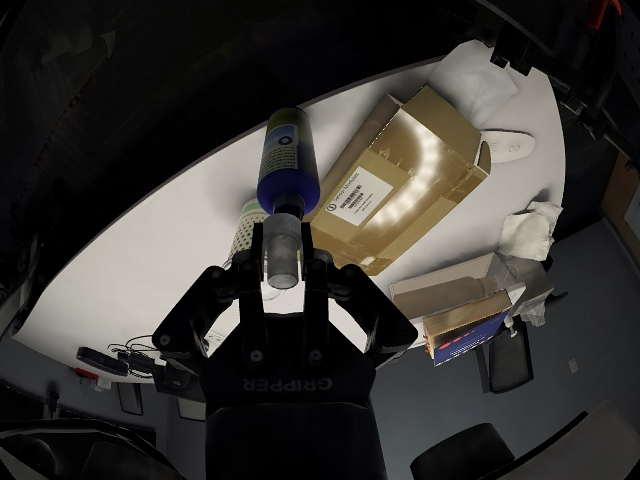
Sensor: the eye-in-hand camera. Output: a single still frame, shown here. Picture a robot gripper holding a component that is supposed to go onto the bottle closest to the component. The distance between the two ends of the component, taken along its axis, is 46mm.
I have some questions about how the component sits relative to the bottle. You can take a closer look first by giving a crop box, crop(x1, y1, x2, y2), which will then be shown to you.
crop(210, 160, 360, 310)
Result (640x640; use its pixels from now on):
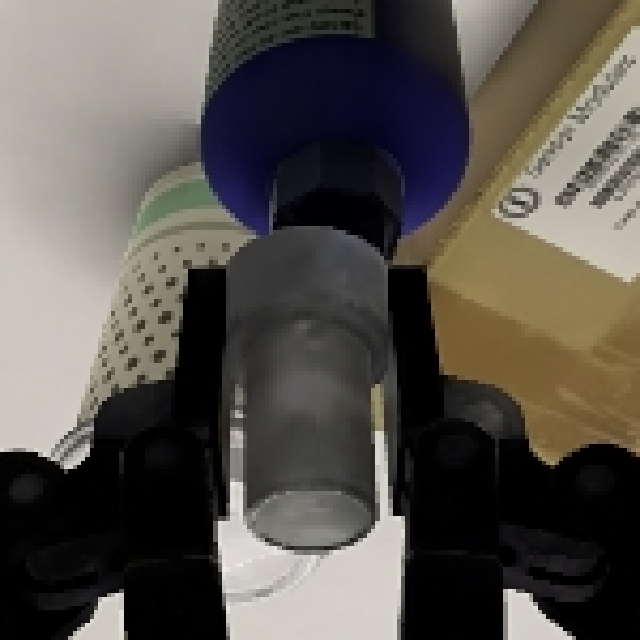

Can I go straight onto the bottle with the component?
Not yet. Move the component 5.0 mm right and 2.5 mm to the near side. Then guide it straight on.

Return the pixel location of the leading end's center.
[306, 286]

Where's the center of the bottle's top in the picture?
[335, 235]

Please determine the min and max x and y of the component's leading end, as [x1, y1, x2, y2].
[220, 223, 392, 343]

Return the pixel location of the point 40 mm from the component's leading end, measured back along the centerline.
[311, 489]

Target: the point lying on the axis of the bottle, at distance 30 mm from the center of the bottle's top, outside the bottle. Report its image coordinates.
[339, 373]

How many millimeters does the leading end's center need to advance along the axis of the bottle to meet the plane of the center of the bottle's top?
9.5 mm

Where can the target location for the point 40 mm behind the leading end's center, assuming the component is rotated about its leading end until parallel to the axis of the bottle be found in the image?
[308, 489]

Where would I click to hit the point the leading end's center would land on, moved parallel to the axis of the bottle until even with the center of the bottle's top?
[307, 246]
